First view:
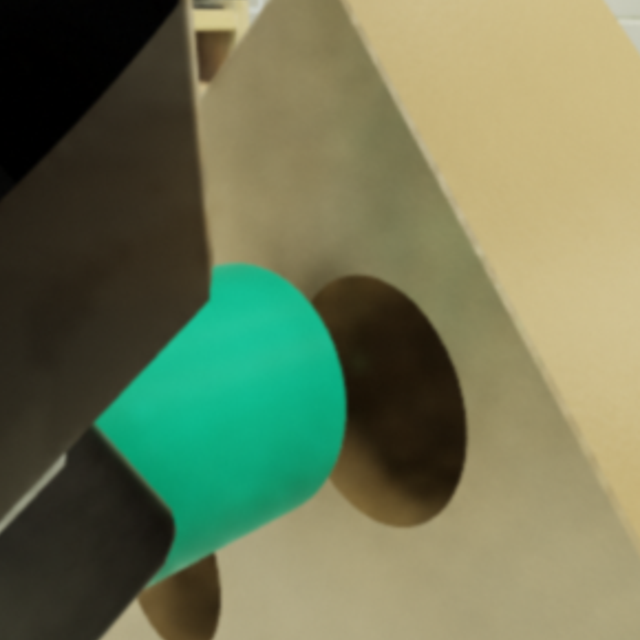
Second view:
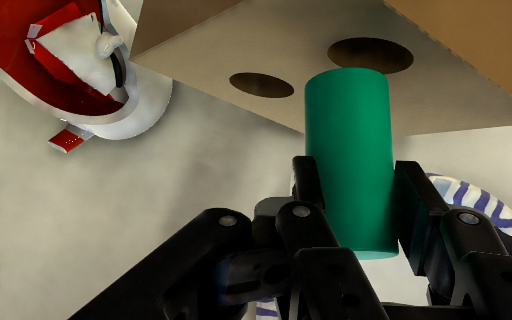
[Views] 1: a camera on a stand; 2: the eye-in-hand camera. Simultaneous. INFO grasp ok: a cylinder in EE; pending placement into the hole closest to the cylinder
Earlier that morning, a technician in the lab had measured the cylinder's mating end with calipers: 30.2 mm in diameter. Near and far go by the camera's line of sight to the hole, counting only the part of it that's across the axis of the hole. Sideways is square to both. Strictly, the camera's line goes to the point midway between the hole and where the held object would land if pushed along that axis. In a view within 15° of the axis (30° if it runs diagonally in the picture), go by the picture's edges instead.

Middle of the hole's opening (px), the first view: [372, 399]
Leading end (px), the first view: [248, 386]
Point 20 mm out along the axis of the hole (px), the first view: [236, 452]
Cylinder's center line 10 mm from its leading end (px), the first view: [183, 410]
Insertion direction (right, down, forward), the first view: [0.67, -0.07, 0.74]
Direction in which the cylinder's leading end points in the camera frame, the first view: [0.52, -0.03, 0.85]
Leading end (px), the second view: [345, 85]
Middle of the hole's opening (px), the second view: [369, 57]
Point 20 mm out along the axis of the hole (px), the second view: [362, 107]
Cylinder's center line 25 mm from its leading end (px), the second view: [348, 151]
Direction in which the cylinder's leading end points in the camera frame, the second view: [0.01, -0.96, 0.29]
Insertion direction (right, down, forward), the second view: [0.18, -0.96, 0.20]
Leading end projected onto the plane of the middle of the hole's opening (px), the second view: [351, 51]
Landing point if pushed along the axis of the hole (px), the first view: [337, 357]
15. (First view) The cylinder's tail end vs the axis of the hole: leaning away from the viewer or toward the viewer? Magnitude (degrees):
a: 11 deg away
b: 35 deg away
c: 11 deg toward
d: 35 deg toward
c
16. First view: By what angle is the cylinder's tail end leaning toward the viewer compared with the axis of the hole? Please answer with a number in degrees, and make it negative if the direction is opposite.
11
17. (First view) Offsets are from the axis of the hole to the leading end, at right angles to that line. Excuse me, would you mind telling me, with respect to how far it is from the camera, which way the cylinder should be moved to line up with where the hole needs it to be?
Nearer the camera
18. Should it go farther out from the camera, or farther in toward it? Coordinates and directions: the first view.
Farther in toward the camera, 4.3 mm.
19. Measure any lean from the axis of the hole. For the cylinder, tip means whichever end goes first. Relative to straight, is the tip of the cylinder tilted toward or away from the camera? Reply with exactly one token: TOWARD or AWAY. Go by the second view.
AWAY
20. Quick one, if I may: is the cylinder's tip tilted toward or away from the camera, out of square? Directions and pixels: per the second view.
Away
